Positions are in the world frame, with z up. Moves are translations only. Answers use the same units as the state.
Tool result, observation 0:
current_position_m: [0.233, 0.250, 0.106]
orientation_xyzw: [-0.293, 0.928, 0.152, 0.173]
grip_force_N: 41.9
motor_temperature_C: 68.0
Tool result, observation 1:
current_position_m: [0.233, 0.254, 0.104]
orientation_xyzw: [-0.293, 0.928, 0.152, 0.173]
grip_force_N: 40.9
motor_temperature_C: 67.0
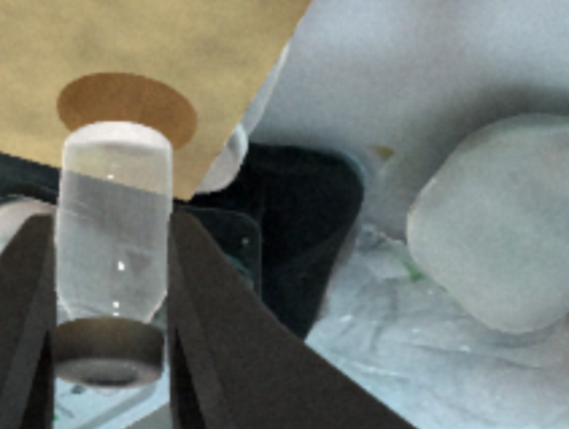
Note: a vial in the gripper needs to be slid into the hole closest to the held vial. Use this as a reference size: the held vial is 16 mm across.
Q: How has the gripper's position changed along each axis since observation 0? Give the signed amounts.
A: [0.000, 0.004, -0.002]
